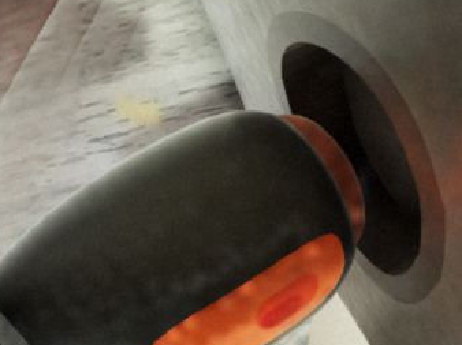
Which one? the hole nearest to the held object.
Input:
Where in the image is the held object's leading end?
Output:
(343,163)
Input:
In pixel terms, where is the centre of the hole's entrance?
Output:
(343,160)
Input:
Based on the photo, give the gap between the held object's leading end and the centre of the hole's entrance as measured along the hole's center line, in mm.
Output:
0.0 mm
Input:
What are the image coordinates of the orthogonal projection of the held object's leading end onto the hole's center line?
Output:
(343,160)
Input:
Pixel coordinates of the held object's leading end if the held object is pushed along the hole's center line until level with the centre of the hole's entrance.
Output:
(343,163)
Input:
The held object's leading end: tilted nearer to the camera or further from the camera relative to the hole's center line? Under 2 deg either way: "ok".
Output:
ok
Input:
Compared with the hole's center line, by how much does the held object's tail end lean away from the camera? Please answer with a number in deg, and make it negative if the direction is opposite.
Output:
1
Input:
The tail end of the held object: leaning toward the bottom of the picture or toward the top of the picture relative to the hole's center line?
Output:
down
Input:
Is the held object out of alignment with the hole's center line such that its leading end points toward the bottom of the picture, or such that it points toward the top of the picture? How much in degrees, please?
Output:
up, 5 deg
